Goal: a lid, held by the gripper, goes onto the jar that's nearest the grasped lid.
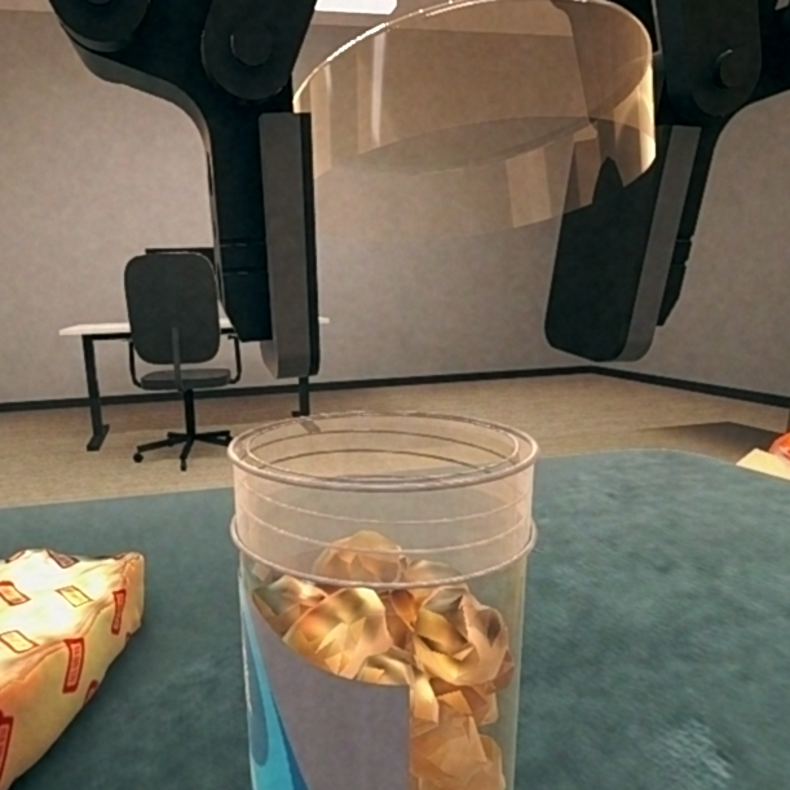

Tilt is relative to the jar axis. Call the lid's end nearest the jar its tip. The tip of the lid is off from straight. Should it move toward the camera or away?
away
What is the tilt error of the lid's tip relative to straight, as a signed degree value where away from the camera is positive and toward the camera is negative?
-10°
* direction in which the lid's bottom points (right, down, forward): [0.07, 1.00, 0.06]
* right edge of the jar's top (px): (538, 441)
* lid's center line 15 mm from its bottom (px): (456, 101)
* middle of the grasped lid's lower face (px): (461, 196)
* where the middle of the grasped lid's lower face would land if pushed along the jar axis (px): (455, 438)
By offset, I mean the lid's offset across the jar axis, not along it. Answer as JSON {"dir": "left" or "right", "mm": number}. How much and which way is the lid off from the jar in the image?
{"dir": "right", "mm": 13.6}
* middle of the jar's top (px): (378, 439)
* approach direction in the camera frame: [0.04, 0.97, 0.24]
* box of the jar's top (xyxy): [226, 410, 540, 486]
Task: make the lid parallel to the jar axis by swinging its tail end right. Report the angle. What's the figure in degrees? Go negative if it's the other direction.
4
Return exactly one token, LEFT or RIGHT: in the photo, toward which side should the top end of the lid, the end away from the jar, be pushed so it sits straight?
RIGHT
